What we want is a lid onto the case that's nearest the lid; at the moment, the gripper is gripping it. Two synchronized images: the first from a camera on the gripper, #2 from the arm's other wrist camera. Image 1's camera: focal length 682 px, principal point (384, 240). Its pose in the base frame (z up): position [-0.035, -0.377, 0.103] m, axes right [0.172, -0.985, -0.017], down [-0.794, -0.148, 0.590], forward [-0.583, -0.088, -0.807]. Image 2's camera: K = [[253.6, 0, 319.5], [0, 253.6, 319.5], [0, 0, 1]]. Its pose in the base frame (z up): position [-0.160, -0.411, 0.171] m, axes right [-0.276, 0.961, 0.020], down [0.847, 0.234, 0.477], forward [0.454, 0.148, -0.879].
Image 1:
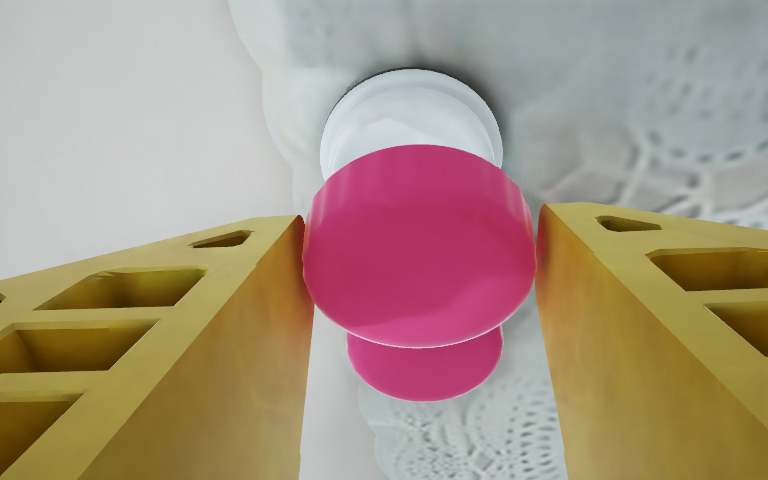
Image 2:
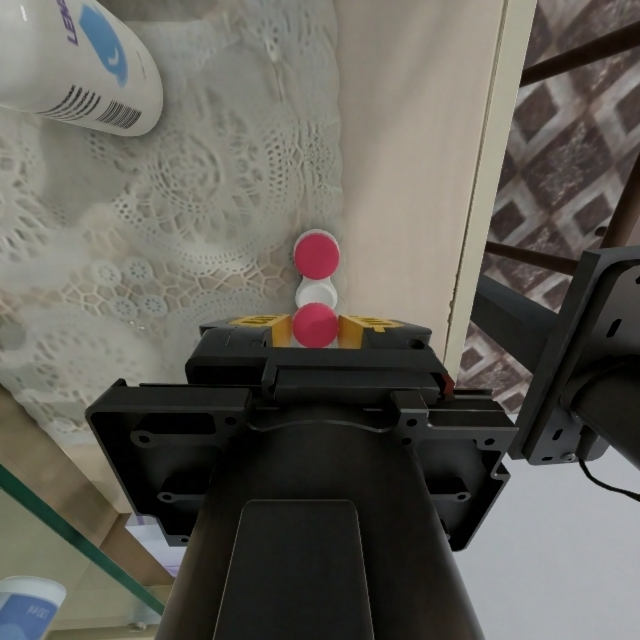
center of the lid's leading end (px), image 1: (417, 233)
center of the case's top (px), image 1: (411, 177)
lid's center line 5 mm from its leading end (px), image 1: (418, 261)
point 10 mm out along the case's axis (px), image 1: (412, 213)
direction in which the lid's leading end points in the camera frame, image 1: [0.01, -0.70, 0.71]
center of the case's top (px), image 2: (316, 302)
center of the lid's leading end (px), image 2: (315, 323)
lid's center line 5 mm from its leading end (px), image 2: (315, 326)
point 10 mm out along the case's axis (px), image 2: (316, 308)
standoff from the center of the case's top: 22.1 mm
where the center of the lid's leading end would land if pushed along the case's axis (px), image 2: (315, 308)
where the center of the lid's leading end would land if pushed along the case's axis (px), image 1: (414, 149)
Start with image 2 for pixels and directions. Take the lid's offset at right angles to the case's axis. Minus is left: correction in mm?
0.9 mm
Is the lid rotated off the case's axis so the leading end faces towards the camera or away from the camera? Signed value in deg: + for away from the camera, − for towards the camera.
8
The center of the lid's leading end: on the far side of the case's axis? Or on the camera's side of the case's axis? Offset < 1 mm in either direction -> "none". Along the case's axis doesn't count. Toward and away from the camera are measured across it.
far side
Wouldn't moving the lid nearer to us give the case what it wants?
Yes
